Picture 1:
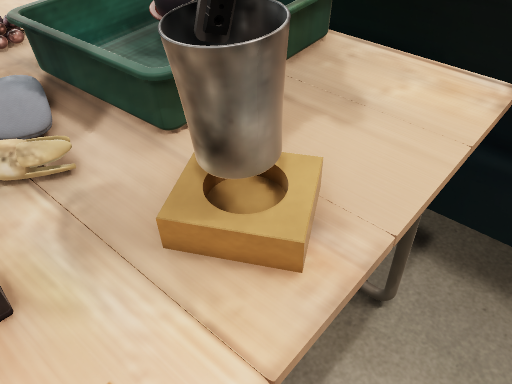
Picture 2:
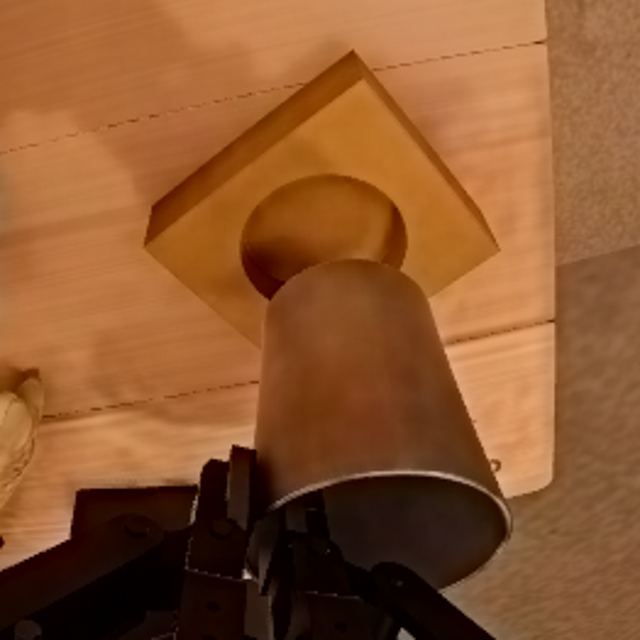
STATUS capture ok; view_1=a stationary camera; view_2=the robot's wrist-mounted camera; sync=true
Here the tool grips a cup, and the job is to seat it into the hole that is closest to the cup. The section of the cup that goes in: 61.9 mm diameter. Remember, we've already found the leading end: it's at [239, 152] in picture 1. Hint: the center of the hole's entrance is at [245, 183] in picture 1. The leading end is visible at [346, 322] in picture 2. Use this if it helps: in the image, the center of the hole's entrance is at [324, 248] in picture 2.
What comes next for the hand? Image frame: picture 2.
Swing the cup's tail end 2 deg toward the viewer, pivoting on its leading end. Move the cup 4.1 mm to the left and 8.2 mm toward the viewer. Then slide it straight in.
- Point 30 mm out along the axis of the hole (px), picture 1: [243, 152]
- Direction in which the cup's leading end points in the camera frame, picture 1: [0.07, 0.73, 0.68]
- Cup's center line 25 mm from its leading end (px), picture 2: [353, 372]
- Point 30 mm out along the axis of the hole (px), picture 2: [330, 294]
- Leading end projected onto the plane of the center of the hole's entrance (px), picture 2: [337, 264]
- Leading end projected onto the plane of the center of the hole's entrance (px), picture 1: [241, 191]
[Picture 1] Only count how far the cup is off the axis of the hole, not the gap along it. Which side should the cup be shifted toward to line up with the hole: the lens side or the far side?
the far side
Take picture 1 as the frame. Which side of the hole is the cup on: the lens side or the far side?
the lens side
